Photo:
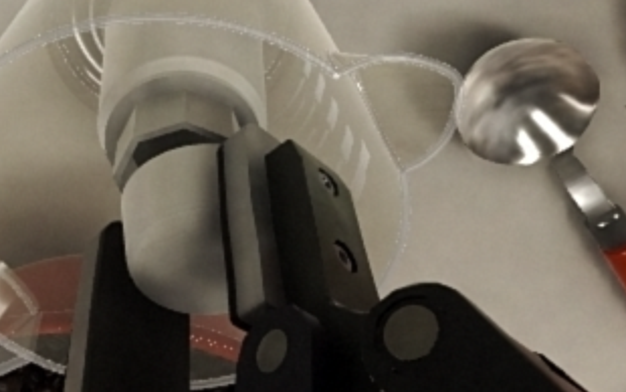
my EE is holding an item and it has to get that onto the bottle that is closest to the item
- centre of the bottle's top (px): [182, 178]
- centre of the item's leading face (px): [205, 204]
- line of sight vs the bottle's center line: 39 degrees
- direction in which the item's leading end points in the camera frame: [-0.04, -0.61, 0.79]
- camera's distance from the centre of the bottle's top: 13.1 cm
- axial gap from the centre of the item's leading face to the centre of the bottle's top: 3 mm
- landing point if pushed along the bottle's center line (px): [205, 195]
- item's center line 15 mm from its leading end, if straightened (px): [207, 263]

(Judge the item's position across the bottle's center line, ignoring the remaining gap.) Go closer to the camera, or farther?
Closer.

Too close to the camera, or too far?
Too far.

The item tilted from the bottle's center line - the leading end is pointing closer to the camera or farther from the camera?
closer

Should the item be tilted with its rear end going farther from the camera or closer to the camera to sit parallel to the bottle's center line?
closer
